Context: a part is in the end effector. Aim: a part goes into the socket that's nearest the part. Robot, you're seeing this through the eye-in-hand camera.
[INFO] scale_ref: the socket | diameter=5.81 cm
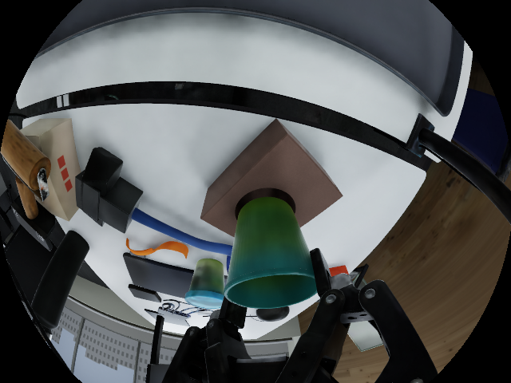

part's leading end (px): (265, 217)
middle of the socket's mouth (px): (265, 212)
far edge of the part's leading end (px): (268, 234)
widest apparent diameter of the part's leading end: 54 px
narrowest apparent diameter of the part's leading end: 39 px
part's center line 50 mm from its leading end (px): (270, 263)
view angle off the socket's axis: 44°
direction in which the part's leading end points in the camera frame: [-0.04, -0.58, 0.81]
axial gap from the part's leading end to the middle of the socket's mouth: 3.2 mm
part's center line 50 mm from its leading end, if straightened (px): (272, 263)
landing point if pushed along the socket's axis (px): (265, 215)
